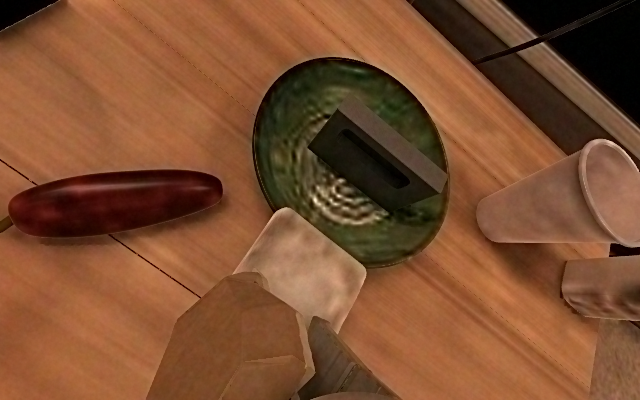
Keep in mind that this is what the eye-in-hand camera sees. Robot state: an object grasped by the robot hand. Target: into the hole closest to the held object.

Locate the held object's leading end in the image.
(325, 238)

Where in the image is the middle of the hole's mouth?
(372, 160)

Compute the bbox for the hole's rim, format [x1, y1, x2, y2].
[336, 128, 409, 188]

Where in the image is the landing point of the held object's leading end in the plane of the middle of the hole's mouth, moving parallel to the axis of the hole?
(383, 142)

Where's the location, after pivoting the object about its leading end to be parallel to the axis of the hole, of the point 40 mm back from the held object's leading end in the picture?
(291, 294)

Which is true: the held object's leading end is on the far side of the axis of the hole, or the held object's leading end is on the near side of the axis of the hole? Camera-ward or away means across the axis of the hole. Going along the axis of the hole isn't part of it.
near side

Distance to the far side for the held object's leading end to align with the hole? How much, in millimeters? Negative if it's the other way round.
+27

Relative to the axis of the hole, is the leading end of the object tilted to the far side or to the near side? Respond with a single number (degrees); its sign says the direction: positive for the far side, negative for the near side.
-1

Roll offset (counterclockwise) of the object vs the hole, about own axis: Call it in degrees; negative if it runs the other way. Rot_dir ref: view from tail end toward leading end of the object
-5

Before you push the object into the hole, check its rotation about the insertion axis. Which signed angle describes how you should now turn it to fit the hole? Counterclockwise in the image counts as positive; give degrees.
+5°
